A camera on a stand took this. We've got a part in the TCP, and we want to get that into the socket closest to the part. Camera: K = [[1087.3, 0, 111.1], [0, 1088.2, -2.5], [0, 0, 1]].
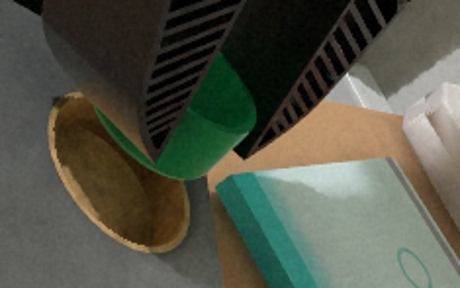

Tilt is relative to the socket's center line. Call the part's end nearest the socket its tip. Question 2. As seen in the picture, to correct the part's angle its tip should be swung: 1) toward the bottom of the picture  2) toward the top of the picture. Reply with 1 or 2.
2

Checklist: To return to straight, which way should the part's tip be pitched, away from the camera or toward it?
The tip should be pitched 3° away from the camera.

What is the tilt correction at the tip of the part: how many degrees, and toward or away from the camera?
3° away from the camera

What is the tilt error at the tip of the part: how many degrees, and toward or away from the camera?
3° toward the camera

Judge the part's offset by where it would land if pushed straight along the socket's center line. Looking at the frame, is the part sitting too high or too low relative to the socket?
Too high

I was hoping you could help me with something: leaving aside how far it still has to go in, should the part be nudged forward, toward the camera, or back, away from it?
forward

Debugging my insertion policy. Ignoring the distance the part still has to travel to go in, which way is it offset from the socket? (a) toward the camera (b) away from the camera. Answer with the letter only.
b
